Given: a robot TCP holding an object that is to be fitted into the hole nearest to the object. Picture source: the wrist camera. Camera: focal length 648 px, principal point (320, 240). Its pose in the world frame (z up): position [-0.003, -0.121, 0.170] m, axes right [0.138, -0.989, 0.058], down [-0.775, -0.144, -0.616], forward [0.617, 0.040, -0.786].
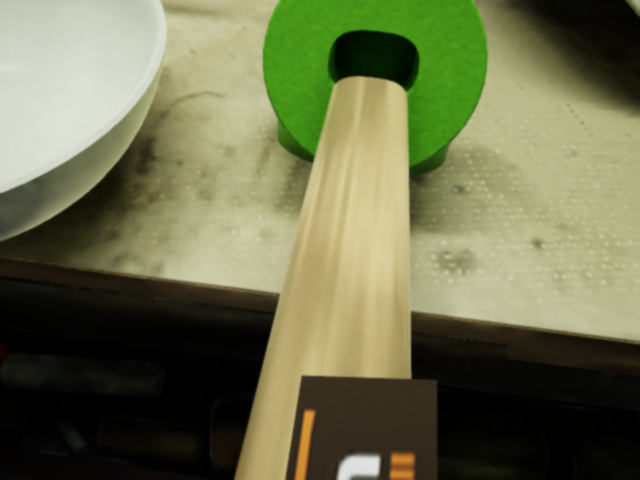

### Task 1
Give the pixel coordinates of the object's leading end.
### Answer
(368, 103)

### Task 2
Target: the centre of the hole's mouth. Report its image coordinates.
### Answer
(373, 66)

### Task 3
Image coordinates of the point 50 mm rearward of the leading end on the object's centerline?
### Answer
(358, 186)

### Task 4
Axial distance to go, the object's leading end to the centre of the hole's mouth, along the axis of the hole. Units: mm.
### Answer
Can't tell exactly from nearly end-on: probably 0 to 13 mm. A side view would settle it.

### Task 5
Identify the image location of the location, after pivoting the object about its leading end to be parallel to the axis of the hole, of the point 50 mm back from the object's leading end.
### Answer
(361, 154)

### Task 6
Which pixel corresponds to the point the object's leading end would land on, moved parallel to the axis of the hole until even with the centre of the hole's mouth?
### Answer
(368, 100)

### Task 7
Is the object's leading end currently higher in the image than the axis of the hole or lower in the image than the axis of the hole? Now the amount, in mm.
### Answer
lower, 9.6 mm

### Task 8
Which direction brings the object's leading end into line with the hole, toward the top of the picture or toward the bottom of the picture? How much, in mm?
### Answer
up, 9.6 mm

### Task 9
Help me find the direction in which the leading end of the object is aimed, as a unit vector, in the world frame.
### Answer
[0.95, 0.01, -0.31]

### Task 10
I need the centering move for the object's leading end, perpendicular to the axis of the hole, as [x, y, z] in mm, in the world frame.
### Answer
[4.3, 0.2, 8.6]

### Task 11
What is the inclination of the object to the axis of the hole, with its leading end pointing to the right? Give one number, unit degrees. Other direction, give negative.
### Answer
1

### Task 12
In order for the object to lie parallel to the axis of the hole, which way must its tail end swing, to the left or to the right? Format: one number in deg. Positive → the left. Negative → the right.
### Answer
-1

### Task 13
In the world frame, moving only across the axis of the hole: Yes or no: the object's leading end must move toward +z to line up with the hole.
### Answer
yes

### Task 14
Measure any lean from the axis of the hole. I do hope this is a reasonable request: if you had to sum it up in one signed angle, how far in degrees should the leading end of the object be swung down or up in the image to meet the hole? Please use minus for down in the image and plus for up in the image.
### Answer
-9°

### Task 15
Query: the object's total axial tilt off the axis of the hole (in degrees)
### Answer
9°
